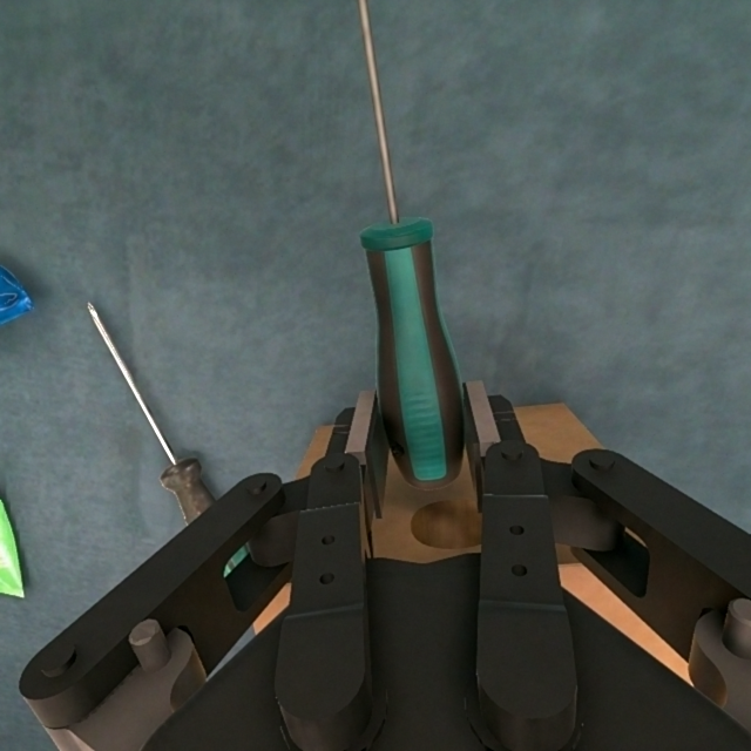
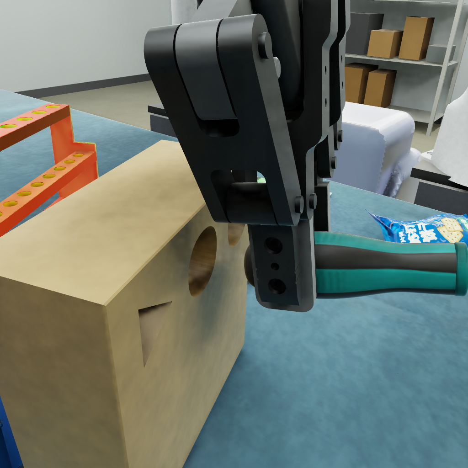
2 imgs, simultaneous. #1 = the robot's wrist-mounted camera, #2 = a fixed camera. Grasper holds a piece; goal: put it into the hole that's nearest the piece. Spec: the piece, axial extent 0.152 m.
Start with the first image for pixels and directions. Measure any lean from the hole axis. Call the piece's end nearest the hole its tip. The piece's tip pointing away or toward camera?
away
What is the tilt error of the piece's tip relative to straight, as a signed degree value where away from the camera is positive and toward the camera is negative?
+11°
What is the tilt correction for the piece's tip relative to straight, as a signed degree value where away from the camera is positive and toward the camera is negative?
-11°
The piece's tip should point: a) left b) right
a
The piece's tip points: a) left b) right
b
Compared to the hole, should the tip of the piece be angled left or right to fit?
Left.
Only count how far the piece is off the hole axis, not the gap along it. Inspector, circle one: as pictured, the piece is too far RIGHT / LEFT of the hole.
Left
